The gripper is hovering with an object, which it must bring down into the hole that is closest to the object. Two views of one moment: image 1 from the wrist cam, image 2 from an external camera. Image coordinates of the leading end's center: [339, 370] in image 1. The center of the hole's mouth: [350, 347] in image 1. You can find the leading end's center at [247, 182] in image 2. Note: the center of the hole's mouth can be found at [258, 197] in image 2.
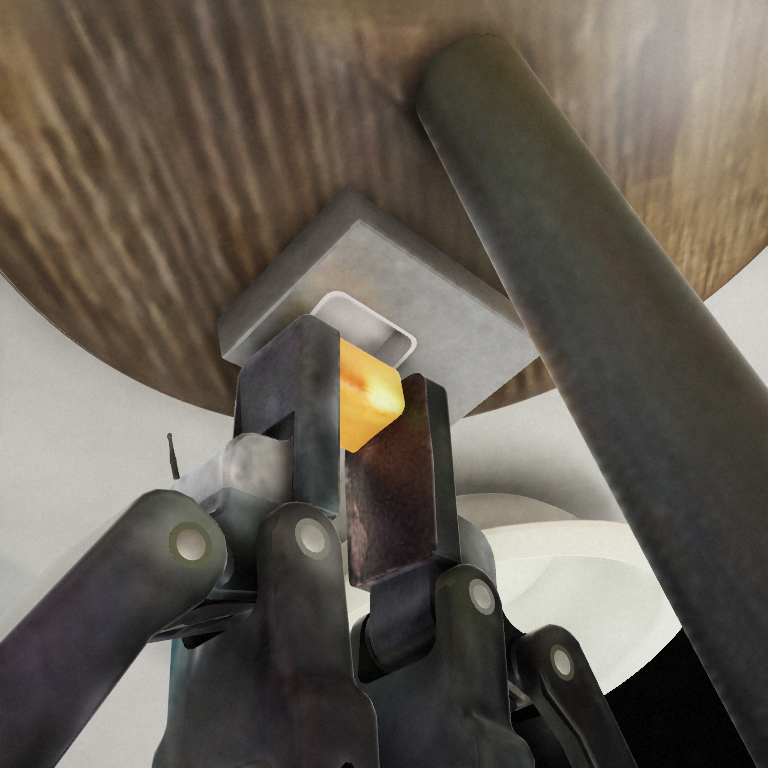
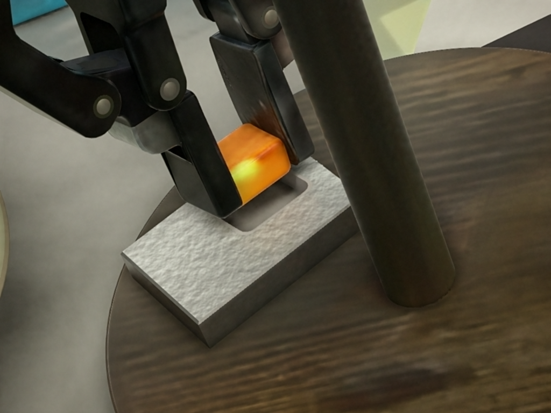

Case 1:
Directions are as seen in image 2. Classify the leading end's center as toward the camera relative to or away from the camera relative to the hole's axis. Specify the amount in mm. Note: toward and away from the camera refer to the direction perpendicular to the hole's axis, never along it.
4 mm away
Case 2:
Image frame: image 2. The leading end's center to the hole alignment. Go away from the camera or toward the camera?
Toward
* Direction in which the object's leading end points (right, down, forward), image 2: [0.30, 0.69, 0.66]
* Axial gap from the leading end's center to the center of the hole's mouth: 3 mm
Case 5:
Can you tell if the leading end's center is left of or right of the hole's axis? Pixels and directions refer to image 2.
Left
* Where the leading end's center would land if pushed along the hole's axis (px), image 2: [250, 190]
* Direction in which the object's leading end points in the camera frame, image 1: [-0.19, -0.75, 0.63]
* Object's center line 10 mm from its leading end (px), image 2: [235, 157]
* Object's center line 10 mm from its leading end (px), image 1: [347, 410]
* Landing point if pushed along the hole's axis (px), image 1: [336, 359]
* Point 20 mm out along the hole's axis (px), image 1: [374, 425]
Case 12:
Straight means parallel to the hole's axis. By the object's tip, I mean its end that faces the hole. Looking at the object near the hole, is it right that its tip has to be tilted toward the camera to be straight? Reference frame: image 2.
No
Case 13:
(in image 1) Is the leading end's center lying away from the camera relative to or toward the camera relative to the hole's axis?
Away
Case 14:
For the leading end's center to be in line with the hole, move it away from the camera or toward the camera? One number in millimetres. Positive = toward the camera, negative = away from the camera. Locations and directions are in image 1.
2
